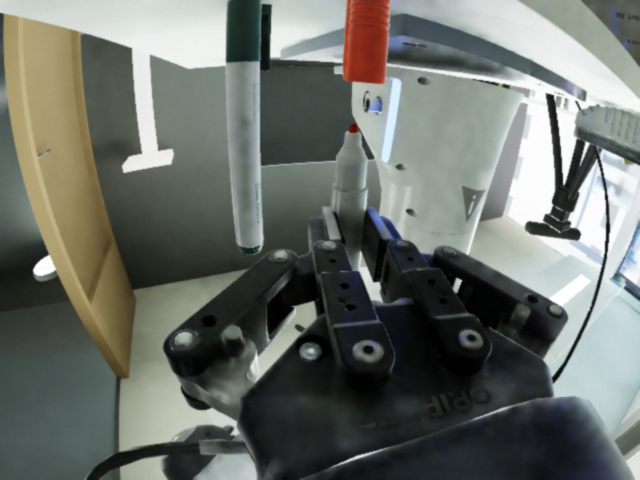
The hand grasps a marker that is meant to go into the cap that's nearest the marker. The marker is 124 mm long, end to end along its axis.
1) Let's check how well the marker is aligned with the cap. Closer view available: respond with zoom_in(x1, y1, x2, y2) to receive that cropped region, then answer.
zoom_in(300, 30, 460, 190)
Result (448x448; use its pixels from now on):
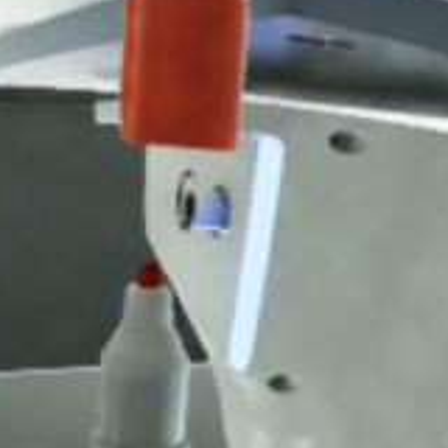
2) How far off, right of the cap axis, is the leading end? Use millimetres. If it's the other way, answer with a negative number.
-4
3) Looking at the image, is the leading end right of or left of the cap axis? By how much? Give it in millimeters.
left, 4 mm
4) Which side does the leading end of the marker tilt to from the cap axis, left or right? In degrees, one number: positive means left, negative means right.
0
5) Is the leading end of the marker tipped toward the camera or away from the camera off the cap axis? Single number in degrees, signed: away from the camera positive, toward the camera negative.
-2
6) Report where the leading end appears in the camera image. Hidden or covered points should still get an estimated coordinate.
[150, 262]
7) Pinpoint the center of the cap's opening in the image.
[182, 146]
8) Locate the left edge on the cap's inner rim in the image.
[133, 143]
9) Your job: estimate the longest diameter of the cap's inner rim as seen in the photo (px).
97 px
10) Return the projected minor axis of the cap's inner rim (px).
2 px
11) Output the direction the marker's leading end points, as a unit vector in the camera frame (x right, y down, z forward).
[0.02, -0.85, -0.53]
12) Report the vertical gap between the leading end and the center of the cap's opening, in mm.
19 mm
